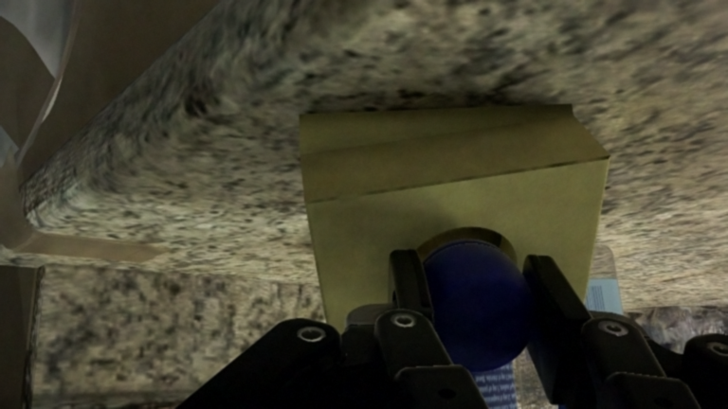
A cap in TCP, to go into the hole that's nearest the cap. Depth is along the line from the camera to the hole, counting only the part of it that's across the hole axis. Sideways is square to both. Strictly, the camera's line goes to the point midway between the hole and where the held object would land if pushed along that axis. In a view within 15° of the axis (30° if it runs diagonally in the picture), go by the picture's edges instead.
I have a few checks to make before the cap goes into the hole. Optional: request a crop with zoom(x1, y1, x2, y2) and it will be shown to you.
zoom(330, 180, 530, 380)
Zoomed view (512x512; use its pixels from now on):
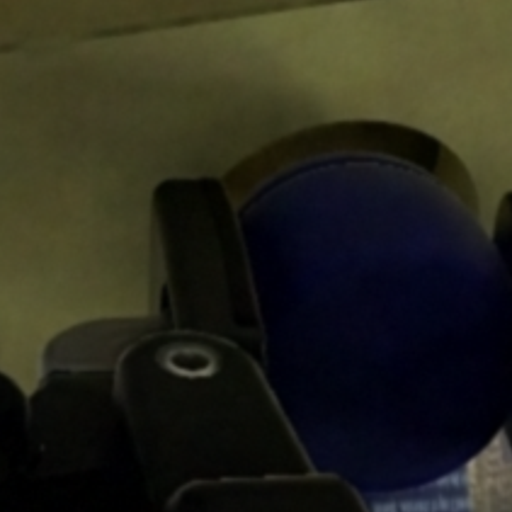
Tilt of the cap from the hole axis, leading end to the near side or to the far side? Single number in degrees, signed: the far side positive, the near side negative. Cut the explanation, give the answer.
18
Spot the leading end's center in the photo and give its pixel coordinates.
(342, 270)
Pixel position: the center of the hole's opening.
(331, 241)
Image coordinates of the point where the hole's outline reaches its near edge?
(289, 133)
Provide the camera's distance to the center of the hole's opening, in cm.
18.0 cm
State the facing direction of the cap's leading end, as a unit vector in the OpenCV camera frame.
[-0.02, -0.31, 0.95]
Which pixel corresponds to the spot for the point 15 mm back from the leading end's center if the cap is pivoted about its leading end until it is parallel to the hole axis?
(381, 369)
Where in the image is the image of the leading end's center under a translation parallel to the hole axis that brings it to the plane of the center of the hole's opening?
(330, 240)
